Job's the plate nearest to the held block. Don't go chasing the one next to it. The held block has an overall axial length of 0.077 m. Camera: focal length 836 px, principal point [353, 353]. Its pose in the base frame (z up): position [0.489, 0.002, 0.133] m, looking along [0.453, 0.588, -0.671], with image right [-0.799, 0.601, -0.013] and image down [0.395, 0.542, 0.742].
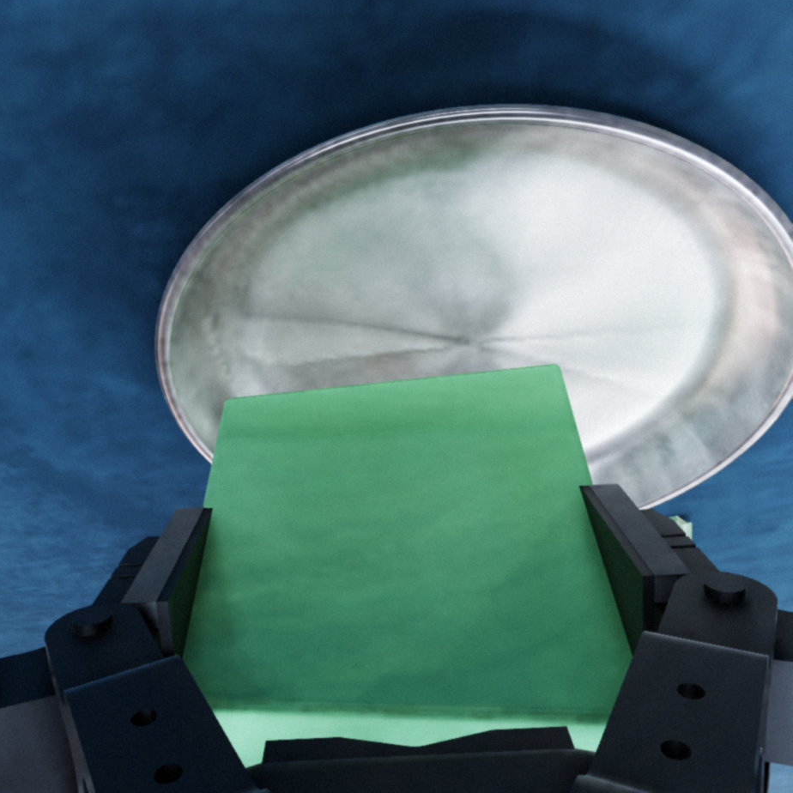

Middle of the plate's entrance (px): [472, 387]
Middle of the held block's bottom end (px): [398, 485]
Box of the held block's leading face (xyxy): [219, 361, 559, 589]
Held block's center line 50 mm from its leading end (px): [420, 676]
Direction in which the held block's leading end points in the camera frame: [-0.04, -0.55, 0.84]
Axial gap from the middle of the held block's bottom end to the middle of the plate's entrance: 12.4 mm
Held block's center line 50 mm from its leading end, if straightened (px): [404, 710]

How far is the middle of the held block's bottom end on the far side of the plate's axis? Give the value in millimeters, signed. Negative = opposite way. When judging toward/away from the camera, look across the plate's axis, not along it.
+18.3

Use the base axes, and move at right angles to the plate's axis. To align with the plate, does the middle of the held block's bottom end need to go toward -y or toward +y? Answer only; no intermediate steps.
-y

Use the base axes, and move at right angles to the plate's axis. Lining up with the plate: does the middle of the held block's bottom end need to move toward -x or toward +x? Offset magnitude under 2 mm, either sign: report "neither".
-x

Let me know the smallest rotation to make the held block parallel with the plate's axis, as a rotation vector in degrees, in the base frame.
[-10, 11, 0]

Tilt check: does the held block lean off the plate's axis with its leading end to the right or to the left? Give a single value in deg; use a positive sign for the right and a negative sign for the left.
-4.3

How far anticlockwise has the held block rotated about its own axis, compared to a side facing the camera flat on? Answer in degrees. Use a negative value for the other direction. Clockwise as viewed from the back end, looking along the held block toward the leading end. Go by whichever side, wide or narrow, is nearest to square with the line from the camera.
-1.3

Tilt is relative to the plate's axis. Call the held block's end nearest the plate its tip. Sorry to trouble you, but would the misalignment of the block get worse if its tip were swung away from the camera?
Yes
